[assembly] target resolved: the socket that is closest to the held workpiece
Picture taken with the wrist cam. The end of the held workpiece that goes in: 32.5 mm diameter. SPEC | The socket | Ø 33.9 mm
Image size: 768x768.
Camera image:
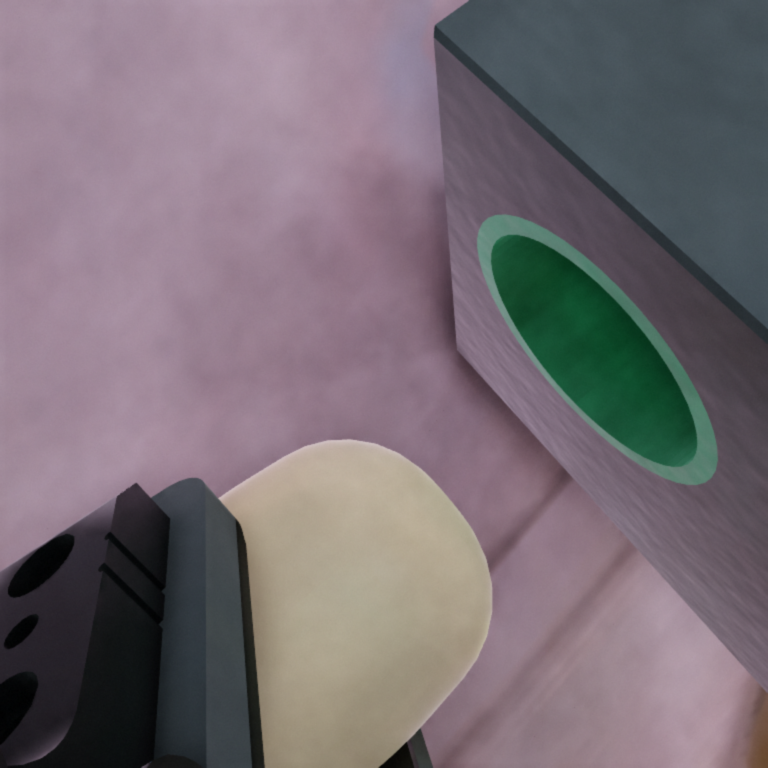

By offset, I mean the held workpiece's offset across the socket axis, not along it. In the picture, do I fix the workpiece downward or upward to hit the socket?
Fix it upward in the picture.
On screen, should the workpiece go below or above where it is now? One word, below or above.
above
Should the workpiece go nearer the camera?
Yes
